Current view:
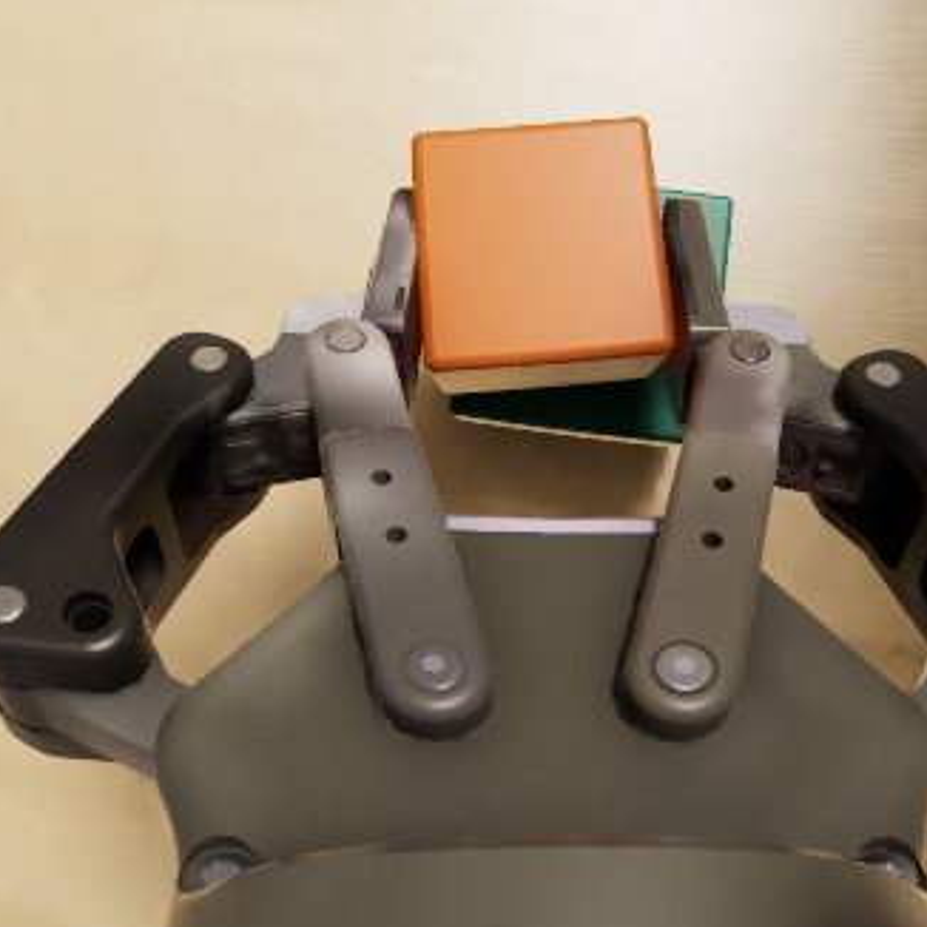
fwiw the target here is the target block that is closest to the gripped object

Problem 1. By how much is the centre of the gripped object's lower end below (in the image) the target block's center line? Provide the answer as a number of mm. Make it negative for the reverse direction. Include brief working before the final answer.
Leading end at x=537, y=287, target block at x=595, y=304
Gap along the axis ≈ 3.9 mm
Pushed straight on, it lands at x=536, y=290
Its miss has a component of 14.1 px toward the top of the picture
Scale that way ≈ 5.07 px/mm
Offset = 14.1 / 5.07 = 2.8 mm
Final answer: -2.8

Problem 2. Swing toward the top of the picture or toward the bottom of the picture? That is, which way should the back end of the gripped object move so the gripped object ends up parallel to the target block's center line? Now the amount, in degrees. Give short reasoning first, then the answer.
Leading end at x=537, y=287
30 mm back along its center line: x=540, y=252
If it were straight, that would be at x=541, y=261
The difference has a component of 8.5 px toward the top of the picture
At about 5.93 px/mm, that's 8.5 / 5.93 = 1.4 mm
Its back end leans asin(1.4 / 30) = 3° that way, so its leading end points toward the bottom of the picture
Final answer: Down, 3°

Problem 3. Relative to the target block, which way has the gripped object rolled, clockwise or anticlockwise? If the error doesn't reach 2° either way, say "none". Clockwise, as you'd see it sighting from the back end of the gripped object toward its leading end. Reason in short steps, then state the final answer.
Across its leading end, its midline runs from x=434, y=294 to x=639, y=278
Matched to the target block, that would run from x=435, y=272 to x=639, y=300
So it's rolled about 13° anticlockwise
Final answer: Anticlockwise

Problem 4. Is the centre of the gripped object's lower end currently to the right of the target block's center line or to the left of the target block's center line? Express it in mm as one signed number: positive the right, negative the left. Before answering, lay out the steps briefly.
Leading end at x=537, y=287, target block at x=595, y=304
Gap along the axis ≈ 3.9 mm
Pushed straight on, it lands at x=536, y=290
Its miss has a component of 59.1 px to the left
Scale that way ≈ 5.18 px/mm
Offset = 59.1 / 5.18 = 11.4 mm
Final answer: -11.4

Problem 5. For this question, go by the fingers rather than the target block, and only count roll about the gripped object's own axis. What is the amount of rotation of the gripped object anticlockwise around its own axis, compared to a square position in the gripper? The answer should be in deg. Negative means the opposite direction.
6
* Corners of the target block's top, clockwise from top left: x=485, y=162, x=735, y=195, x=710, y=447, x=446, y=414
